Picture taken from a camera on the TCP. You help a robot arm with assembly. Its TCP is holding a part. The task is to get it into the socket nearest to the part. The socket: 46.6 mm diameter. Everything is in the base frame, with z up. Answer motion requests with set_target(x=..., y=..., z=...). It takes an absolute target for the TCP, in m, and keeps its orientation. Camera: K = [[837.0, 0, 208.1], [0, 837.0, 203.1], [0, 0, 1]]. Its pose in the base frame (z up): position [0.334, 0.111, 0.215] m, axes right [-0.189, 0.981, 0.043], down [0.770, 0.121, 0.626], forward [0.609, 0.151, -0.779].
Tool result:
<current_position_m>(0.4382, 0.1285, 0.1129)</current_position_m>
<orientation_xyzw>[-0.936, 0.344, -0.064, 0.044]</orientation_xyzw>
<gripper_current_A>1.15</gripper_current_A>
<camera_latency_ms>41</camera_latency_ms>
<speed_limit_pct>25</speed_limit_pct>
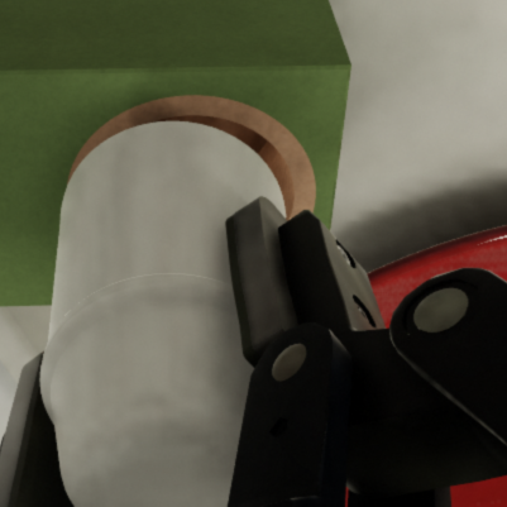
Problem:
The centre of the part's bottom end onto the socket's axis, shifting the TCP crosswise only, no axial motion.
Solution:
set_target(x=0.4463, y=0.1342, z=0.1129)
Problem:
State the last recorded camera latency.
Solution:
41 ms
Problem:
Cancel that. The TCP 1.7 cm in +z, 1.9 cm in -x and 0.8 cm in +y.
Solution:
set_target(x=0.4192, y=0.1365, z=0.1299)
